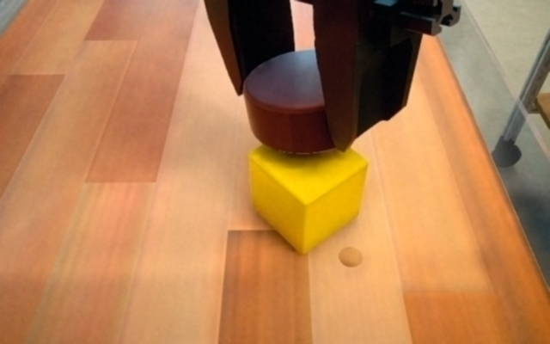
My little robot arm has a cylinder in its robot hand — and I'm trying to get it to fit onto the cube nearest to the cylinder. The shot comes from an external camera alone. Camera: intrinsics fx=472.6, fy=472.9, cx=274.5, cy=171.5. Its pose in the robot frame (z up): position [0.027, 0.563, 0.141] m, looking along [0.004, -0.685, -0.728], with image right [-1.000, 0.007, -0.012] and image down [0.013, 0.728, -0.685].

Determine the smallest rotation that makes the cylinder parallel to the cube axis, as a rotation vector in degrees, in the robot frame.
[-8, -7, 0]
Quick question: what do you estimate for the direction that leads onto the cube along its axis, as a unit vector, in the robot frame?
[0.00, 0.00, -1.00]
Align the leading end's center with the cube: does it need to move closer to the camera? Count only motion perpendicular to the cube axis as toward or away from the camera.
yes
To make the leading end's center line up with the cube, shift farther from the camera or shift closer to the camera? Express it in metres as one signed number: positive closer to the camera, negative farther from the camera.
0.013
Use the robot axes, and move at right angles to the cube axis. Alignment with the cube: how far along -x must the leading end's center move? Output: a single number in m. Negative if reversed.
-0.002
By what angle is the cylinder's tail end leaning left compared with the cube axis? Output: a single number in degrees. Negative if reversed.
8.2
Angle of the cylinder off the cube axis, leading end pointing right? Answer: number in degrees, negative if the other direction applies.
8.2
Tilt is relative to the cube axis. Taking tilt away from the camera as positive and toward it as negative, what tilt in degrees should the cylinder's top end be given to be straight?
-7.5°
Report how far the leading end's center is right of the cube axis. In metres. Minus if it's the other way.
0.000
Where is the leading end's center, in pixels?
(311, 119)
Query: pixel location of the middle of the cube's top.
(307, 156)
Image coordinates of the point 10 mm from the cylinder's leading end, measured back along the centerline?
(308, 93)
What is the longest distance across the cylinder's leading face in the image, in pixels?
123
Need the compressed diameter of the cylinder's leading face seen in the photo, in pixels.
66
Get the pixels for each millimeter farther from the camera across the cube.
2.1
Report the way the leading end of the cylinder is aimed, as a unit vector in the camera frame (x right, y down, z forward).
[0.14, 0.77, 0.62]
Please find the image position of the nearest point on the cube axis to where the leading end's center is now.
(308, 144)
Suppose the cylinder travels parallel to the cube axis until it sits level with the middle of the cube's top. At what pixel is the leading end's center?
(310, 131)
